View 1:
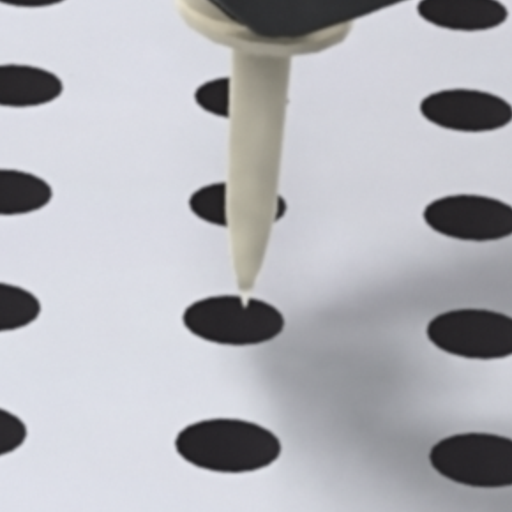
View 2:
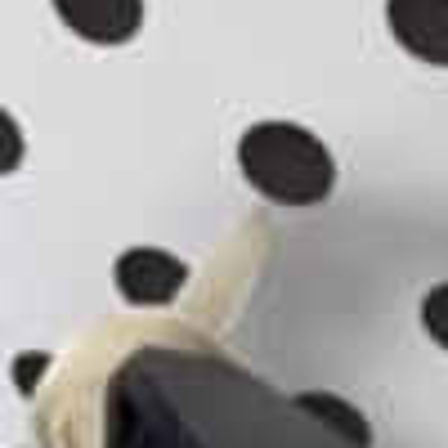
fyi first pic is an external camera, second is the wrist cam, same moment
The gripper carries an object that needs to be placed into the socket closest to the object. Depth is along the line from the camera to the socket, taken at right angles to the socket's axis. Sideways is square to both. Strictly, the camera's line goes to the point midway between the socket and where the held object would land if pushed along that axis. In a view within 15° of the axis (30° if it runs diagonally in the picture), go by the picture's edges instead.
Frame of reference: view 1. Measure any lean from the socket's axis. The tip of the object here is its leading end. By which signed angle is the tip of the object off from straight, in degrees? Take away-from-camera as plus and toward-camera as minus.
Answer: -3°
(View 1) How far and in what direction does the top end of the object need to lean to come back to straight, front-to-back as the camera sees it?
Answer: 3° toward the camera
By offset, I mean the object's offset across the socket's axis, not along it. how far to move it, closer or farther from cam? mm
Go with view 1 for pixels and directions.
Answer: farther, 3 mm
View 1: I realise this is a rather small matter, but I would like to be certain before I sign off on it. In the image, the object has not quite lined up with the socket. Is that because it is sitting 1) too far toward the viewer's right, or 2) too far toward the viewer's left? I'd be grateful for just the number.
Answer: 1
